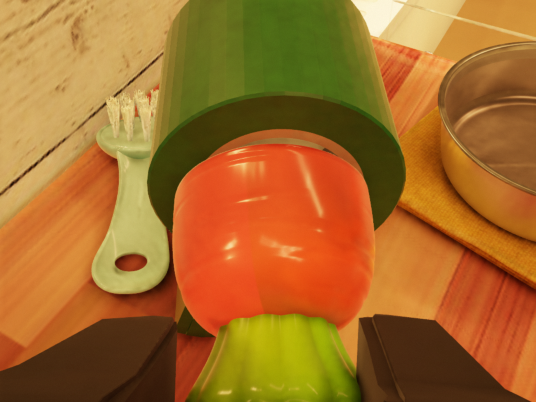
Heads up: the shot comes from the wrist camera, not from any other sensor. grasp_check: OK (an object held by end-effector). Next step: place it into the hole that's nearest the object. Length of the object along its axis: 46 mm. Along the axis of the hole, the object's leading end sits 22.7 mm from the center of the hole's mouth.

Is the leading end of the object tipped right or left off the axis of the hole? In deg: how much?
right, 1°

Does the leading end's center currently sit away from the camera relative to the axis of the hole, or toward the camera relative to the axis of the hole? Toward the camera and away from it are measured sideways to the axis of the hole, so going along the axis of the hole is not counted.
toward

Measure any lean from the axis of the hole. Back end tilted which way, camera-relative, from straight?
Away from the camera.

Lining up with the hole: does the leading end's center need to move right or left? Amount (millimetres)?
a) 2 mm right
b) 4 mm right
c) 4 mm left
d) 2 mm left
a

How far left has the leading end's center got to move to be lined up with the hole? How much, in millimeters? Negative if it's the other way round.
-2

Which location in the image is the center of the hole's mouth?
(277, 194)

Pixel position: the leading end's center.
(269, 199)

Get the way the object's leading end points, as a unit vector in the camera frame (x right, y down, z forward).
[-0.04, -0.87, 0.50]

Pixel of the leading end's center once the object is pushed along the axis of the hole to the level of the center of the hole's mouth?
(264, 119)
